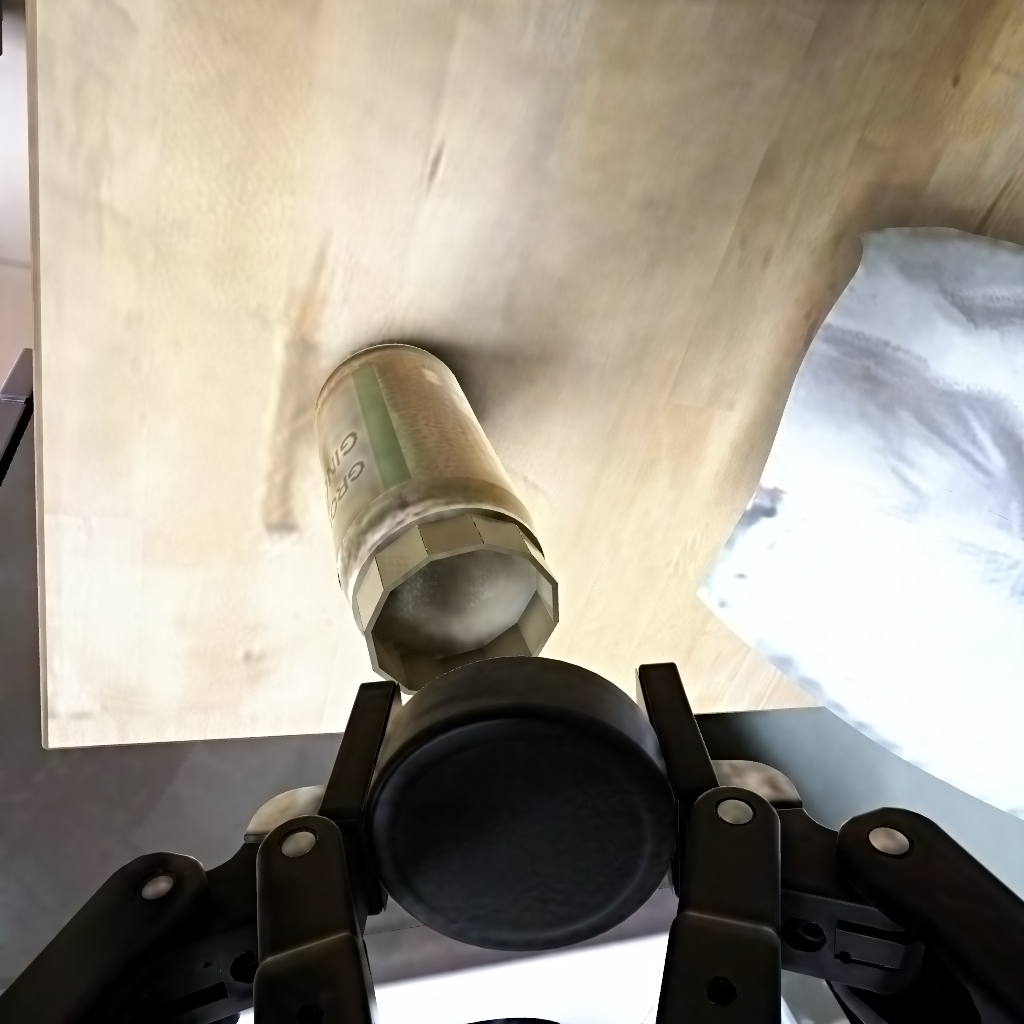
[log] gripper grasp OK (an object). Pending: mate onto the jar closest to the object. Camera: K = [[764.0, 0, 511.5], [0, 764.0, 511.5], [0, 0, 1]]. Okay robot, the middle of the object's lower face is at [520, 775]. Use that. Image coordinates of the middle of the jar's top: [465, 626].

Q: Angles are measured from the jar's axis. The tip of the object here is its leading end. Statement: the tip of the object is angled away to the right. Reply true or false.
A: true

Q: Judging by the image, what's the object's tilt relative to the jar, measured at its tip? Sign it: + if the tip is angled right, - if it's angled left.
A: 14°

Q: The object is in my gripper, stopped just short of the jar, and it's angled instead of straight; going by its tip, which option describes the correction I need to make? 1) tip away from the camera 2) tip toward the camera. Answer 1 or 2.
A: 2

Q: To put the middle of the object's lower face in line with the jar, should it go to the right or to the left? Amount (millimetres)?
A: Right, 0.4 mm

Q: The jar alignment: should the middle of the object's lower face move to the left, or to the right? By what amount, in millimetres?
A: Right, 0.4 mm

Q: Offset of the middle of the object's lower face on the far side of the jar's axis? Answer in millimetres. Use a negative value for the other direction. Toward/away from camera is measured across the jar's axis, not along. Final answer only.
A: -0.6
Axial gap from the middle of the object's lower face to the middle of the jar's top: 39.1 mm
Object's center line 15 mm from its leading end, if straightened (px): [550, 853]
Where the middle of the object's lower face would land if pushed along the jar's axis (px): [463, 625]
